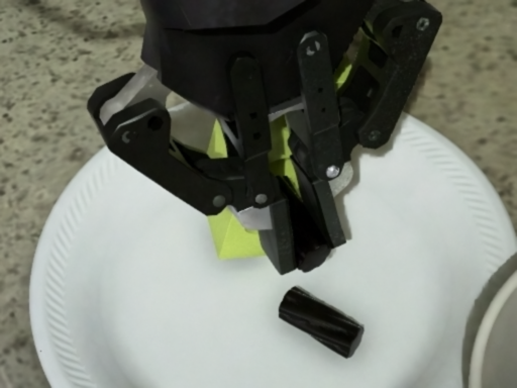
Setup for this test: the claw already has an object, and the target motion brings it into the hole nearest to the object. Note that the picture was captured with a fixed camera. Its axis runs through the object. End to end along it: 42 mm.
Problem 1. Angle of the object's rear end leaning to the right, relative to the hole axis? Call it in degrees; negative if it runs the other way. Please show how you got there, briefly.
Leading end at (271, 186)
30 mm back along its center line: (304, 238)
If it were straight, that would be at (289, 243)
The difference has a component of 15.5 px to the right
At about 2.44 px/mm, that's 15.5 / 2.44 = 6.4 mm
Its rear end leans asin(6.4 / 30) = 12° that way, so its leading end points to the left
=> 12
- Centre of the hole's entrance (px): (280, 172)
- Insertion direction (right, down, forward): [-0.24, -0.78, 0.58]
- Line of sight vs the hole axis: 54°
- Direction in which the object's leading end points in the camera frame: [-0.44, -0.71, 0.55]
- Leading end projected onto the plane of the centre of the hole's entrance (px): (268, 176)
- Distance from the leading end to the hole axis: 5.7 mm
